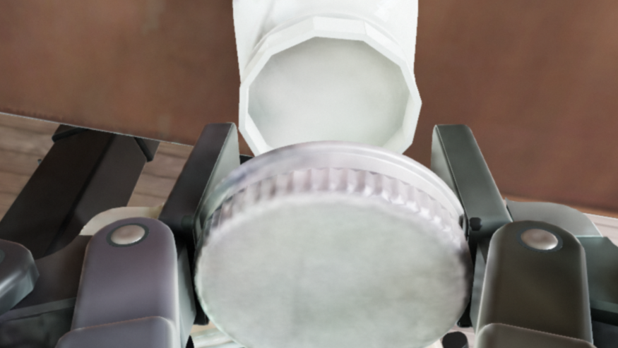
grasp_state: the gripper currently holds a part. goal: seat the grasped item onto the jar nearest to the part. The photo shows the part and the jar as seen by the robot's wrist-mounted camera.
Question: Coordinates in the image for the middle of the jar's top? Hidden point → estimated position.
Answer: [328, 116]

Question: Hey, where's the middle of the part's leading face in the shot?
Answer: [331, 246]

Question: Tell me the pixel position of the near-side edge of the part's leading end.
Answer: [326, 138]

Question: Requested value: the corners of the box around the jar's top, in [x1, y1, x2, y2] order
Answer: [238, 29, 420, 188]

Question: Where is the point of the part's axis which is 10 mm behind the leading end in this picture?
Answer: [331, 294]

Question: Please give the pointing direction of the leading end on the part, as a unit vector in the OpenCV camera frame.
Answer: [0.04, -0.66, 0.75]

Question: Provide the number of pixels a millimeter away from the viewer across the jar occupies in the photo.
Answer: 4.1

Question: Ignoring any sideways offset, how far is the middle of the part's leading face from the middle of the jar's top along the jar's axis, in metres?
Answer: 0.0356 m

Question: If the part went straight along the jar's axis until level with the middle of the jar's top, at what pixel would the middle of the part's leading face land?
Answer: [326, 131]

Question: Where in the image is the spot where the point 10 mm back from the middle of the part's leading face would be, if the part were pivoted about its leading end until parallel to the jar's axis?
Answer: [332, 292]

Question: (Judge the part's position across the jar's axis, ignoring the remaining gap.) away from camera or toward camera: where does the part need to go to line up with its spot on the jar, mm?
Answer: toward camera, 3.7 mm

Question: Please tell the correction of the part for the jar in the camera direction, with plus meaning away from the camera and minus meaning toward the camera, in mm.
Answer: -3.7 mm

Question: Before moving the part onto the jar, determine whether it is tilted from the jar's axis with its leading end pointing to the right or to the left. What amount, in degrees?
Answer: right, 1 deg

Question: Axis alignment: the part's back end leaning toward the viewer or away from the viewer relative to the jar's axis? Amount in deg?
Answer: away, 4 deg

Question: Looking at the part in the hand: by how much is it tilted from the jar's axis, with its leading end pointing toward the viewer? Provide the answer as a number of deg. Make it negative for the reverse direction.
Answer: 4

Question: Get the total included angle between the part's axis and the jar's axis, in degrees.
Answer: 4 deg
